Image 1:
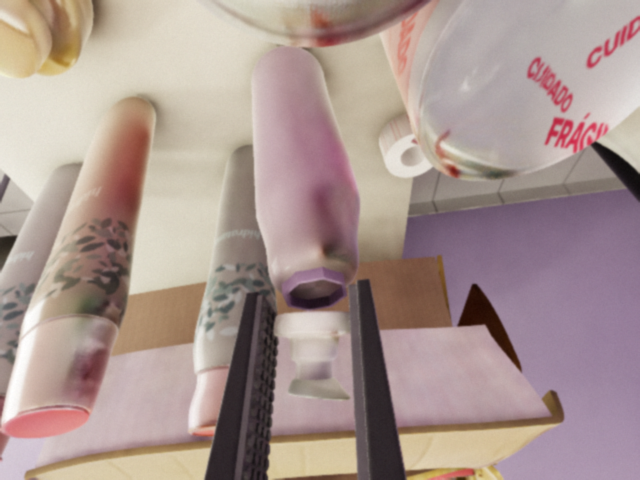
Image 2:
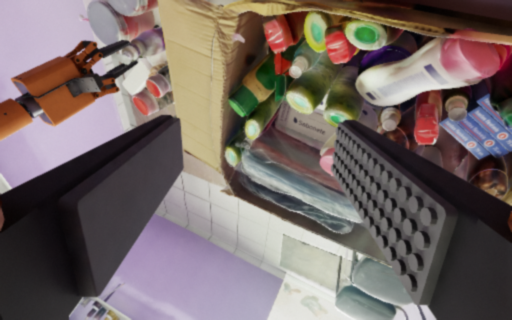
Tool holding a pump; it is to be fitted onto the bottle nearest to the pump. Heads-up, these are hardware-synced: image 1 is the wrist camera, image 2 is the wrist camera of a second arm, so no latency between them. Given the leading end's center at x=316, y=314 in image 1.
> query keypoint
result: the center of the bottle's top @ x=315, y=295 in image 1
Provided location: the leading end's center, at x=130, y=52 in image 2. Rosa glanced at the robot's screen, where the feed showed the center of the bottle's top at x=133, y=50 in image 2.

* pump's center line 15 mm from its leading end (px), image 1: x=317, y=355
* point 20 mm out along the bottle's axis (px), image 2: x=125, y=53
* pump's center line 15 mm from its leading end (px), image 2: x=127, y=55
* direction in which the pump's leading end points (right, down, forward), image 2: [0.11, -0.72, 0.68]
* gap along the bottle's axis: 8 mm
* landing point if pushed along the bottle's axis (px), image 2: x=133, y=51
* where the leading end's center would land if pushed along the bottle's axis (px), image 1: x=314, y=295

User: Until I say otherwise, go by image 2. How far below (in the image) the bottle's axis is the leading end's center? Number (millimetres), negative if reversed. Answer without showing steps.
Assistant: 1

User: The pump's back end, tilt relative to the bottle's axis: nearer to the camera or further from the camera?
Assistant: nearer

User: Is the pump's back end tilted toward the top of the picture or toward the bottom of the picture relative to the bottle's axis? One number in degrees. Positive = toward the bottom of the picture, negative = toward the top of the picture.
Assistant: 14

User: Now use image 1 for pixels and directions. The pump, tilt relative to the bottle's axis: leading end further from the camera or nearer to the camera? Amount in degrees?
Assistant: nearer, 20°
